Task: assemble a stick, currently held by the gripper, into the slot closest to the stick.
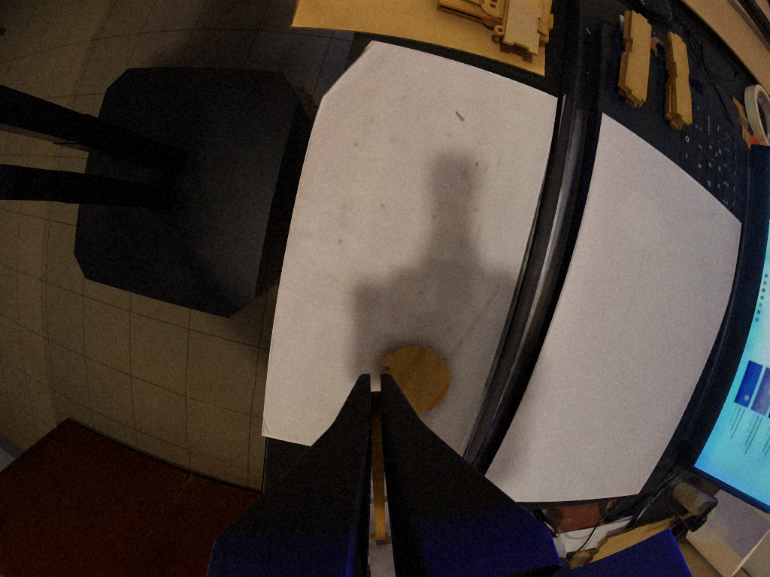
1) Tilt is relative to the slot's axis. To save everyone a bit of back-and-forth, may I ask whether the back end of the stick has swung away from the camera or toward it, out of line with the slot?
Toward

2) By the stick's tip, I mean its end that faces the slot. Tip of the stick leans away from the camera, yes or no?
Yes

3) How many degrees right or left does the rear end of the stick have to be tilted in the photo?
3° left.

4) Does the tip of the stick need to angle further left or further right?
Further right

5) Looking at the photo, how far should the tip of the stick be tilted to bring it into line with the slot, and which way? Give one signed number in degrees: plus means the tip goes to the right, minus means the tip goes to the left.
3°

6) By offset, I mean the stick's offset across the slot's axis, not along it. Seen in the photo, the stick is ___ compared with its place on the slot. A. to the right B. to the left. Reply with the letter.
B

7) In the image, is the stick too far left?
Yes
